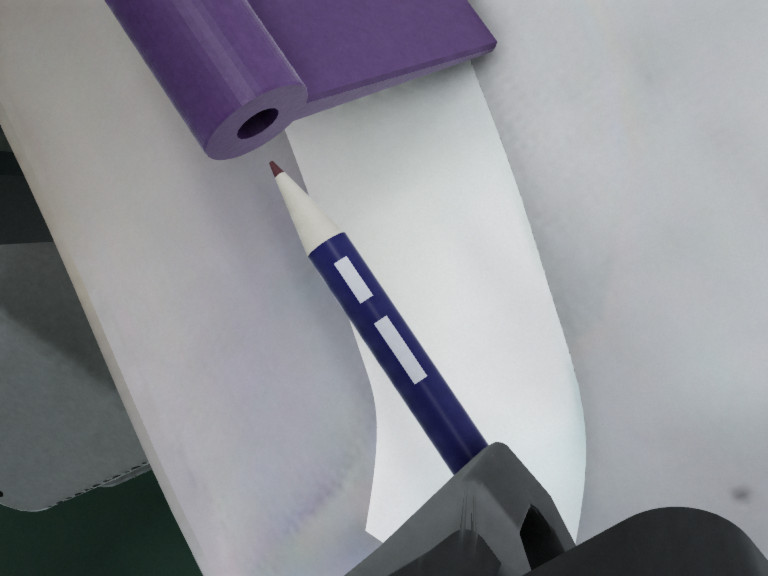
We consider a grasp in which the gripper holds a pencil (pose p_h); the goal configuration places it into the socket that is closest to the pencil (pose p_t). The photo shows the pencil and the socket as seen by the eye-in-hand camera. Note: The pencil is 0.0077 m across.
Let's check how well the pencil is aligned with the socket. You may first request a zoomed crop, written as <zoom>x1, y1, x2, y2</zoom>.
<zoom>130, 50, 380, 300</zoom>
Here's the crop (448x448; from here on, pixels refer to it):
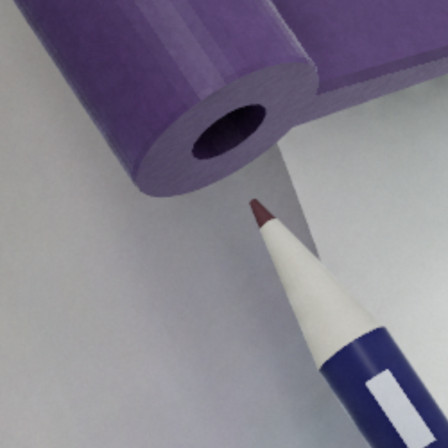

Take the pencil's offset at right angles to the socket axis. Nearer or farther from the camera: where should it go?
farther

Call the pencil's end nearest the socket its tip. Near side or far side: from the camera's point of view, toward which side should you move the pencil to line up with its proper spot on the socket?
Far side

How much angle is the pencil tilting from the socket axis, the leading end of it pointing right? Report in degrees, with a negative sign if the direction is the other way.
0

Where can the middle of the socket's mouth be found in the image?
[229, 132]

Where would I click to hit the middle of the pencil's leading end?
[251, 199]

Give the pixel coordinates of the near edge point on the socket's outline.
[220, 118]

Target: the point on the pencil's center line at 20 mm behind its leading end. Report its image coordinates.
[365, 369]

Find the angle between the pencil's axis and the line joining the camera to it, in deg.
73°

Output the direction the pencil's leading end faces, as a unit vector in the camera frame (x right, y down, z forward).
[-0.56, -0.82, 0.10]

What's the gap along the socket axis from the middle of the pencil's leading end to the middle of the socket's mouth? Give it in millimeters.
8.9 mm

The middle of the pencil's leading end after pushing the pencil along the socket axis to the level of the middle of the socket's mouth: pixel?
[202, 126]
